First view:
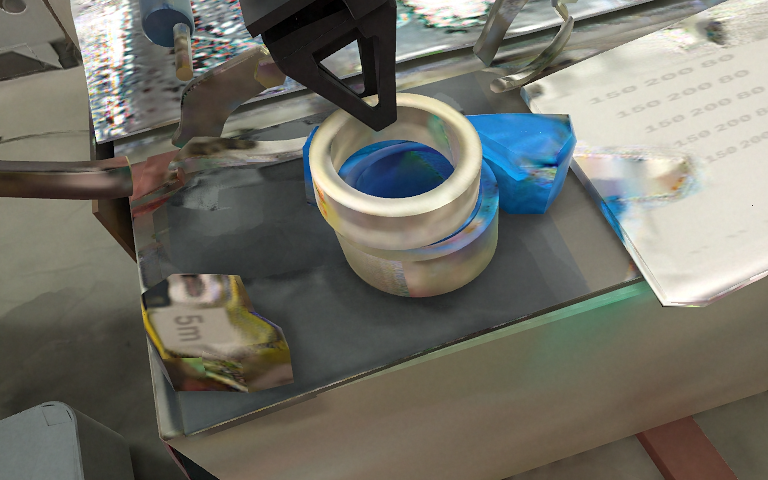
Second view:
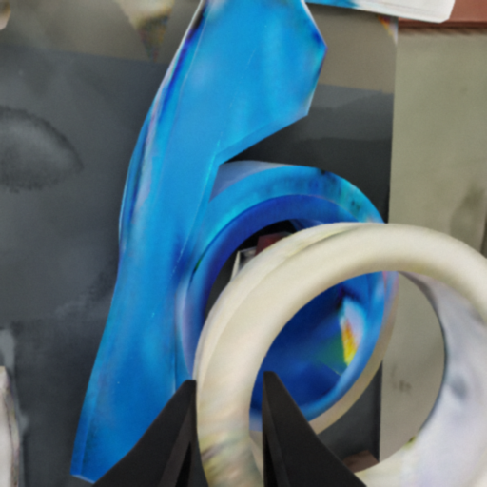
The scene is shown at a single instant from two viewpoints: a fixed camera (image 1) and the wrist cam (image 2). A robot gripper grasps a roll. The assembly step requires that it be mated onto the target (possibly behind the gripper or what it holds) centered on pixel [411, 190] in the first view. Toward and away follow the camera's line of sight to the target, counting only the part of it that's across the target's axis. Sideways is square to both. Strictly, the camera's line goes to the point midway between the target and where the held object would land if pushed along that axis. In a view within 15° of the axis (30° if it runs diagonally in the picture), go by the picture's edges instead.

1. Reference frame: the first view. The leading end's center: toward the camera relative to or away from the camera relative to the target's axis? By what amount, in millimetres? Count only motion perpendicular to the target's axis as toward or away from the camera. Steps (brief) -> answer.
The first view: leading end at [396, 182], target at [411, 190]
The second view: leading end at [345, 370], target at [291, 316]
Let g be the gap along the axis, d the offset away from the first view's camera, and s the offset to the right in the first view
s ≈ -8.8 mm
In the first view it looks 5.2 mm out along the axis: 0.6 g + 0.8 d + 0.02 s = 5.2
In the second view it looks 23.9 mm out along the axis: 0.53 g - 0.79 d - 0.32 s = 23.9
Solving: g = 23.5 mm, d = -10.9 mm
=> Toward, 10.9 mm
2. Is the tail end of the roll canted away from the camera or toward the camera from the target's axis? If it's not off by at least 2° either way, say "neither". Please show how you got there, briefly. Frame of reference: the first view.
If it were straight, the roll would be seen about 38° from end-on
It's seen about 44° from end-on
Its tail end leans 44 - 38 = 6° away from the camera, so its leading end points toward the camera
=> Away
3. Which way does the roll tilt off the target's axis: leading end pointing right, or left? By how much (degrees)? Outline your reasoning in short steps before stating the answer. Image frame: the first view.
Leading end at [396, 182]
20 mm back along its center line: [395, 157]
If it were straight, that would be at [394, 160]
The difference has a component of 1.1 px right
At about 1.79 px/mm, that's 1.1 / 1.79 = 0.6 mm
Its tail end leans asin(0.6 / 20) = 2° that way, so its leading end points left
=> Left, 2°
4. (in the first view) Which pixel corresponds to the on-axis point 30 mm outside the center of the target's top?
[409, 159]
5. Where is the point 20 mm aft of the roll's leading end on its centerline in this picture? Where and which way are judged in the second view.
[380, 398]
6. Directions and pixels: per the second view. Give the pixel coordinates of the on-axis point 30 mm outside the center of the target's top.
[335, 347]
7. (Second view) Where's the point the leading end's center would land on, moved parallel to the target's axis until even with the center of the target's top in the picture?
[310, 343]
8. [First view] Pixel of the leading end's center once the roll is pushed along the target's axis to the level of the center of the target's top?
[398, 206]
